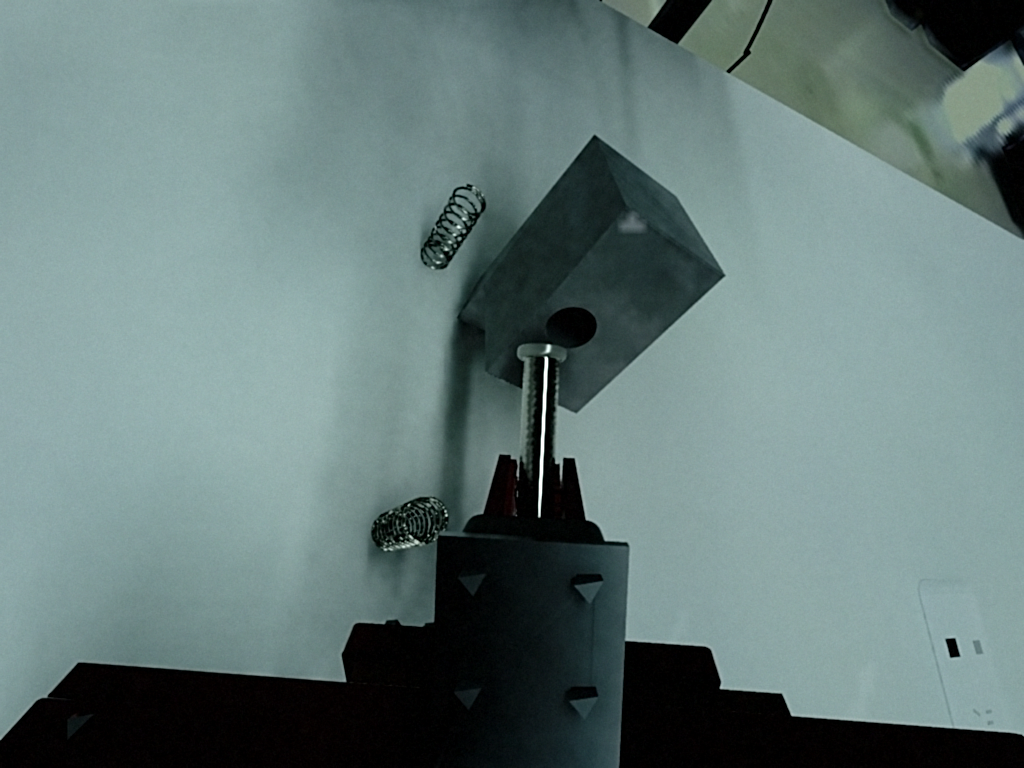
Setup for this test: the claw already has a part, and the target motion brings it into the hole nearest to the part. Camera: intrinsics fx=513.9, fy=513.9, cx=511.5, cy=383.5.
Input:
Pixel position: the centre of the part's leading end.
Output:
[542, 348]
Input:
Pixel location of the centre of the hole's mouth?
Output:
[570, 328]
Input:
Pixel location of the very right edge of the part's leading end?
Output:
[566, 348]
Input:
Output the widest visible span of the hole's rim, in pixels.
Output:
52 px
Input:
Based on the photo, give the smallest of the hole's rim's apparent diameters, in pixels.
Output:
40 px
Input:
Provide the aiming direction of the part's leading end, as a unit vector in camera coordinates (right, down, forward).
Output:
[0.05, -0.99, 0.16]
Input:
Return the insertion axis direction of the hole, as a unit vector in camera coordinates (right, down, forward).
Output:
[-0.04, -0.69, 0.72]
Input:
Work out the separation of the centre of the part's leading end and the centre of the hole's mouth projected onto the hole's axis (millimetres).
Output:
7.4 mm
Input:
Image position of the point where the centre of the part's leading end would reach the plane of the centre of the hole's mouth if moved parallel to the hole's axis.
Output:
[540, 334]
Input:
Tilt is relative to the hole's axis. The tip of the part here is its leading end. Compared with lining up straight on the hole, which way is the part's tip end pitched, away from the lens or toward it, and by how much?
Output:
Toward the lens, 36.0°
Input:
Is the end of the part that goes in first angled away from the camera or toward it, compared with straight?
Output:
toward
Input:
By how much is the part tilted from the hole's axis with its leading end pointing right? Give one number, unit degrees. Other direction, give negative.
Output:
10.8
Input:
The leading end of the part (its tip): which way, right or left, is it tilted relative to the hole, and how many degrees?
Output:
Right, 10.8°
